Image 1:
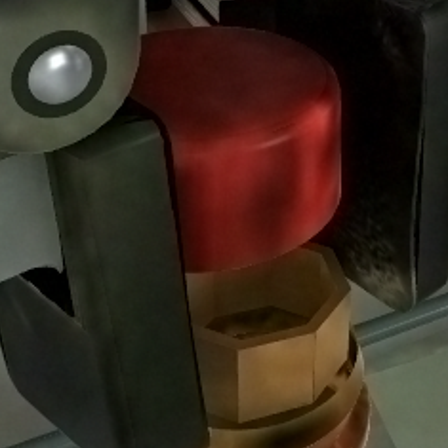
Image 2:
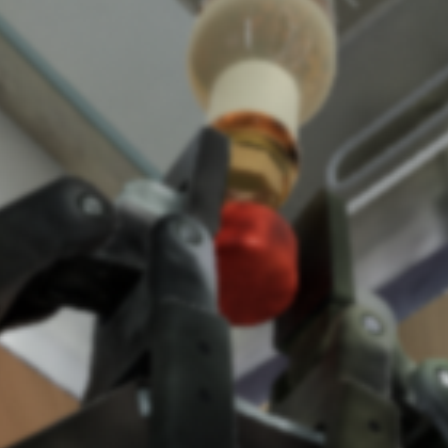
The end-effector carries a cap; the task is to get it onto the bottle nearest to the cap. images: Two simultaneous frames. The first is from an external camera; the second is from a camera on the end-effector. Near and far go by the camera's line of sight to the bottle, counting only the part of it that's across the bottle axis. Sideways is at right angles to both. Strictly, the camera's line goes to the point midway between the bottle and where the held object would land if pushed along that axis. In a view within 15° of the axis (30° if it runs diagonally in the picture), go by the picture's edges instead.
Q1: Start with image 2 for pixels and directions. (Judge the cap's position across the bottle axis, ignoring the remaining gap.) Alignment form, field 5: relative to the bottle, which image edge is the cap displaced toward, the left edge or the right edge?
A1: Right edge

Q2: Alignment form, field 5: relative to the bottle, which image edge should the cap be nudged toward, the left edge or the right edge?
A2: Left edge

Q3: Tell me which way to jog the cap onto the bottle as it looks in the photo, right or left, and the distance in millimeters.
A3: Left, 1.9 millimeters

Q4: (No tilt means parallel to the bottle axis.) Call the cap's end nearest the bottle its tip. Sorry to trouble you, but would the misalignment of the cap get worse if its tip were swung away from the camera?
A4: No

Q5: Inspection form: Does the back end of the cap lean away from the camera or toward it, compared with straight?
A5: The back end leans 2° away from the camera.

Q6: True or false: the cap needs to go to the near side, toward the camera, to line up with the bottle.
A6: True

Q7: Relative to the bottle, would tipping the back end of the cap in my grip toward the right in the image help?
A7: No

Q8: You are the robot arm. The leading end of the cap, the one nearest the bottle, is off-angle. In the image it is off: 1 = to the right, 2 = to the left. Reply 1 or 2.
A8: 2
